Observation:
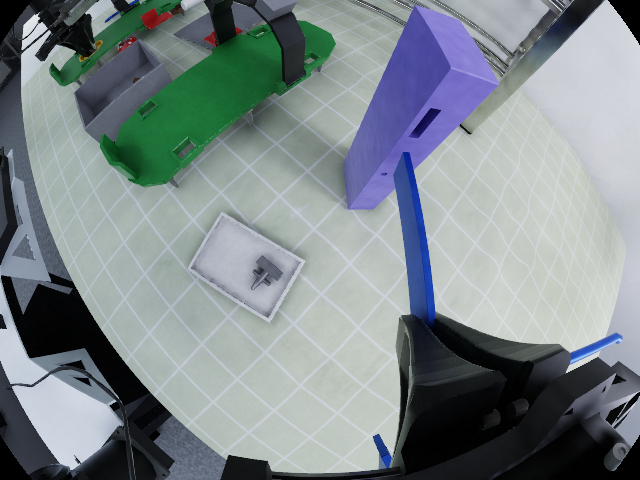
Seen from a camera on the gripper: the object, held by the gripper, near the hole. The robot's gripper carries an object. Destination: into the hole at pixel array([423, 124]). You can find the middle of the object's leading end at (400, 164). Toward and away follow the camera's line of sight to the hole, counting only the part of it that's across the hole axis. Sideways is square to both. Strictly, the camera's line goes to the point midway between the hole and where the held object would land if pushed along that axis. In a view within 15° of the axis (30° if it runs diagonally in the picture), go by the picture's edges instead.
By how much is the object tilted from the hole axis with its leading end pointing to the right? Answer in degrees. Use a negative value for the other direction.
-1

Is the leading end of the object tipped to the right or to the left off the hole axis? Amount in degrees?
Left, 1°

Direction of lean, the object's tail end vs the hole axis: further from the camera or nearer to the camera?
Nearer

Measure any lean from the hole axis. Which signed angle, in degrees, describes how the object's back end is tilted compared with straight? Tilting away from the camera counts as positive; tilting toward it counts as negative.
-7°

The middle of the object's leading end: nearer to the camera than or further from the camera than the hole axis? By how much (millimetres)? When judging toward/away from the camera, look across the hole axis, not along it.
Further, 23.6 mm

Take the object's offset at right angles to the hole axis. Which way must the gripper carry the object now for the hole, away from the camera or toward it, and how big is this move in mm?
Toward the camera, 23.6 mm.

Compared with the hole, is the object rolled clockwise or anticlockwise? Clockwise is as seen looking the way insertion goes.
Anticlockwise

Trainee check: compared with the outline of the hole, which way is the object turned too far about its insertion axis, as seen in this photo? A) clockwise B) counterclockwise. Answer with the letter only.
B
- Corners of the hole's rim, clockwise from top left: (430, 107), (441, 110), (418, 138), (408, 137)
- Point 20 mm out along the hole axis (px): (433, 158)
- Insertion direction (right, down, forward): [-0.06, -0.98, 0.19]
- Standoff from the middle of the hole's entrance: 8.3 mm
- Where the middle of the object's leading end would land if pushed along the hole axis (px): (398, 151)
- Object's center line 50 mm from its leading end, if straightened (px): (414, 250)
